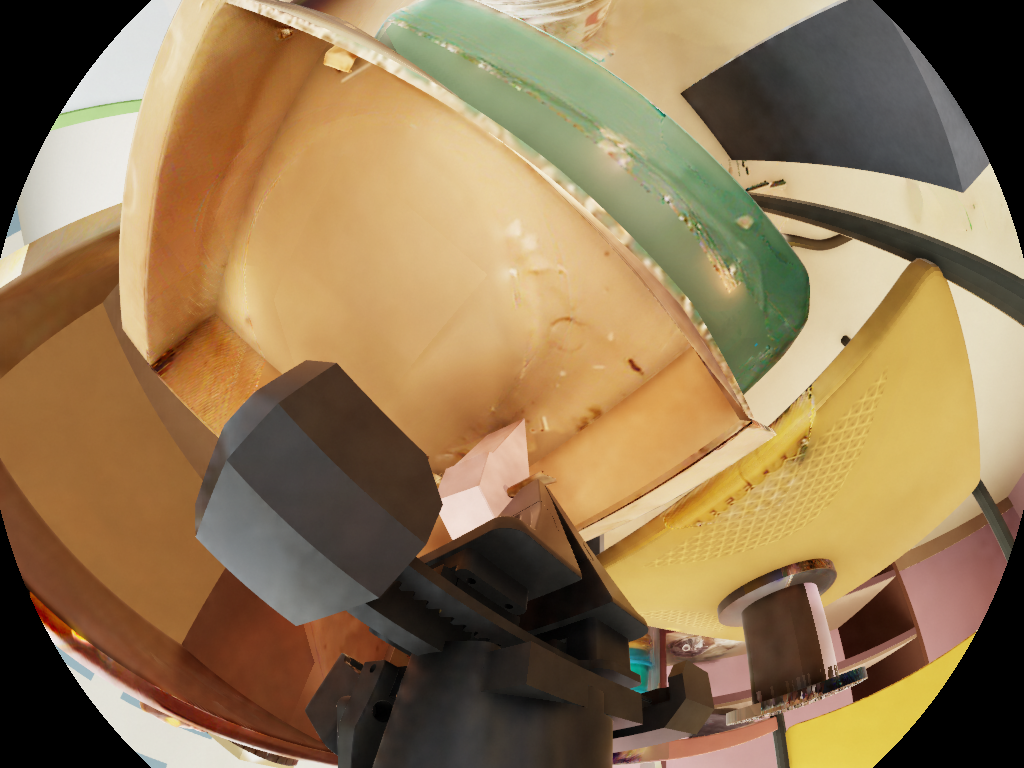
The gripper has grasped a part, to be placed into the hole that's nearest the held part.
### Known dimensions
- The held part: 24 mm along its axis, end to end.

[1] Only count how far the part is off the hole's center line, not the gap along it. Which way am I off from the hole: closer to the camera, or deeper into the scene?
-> Closer to the camera.
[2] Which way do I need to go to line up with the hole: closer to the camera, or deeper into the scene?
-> Deeper into the scene.
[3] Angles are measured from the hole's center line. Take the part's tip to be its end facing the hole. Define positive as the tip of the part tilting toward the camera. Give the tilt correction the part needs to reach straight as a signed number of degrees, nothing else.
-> -12
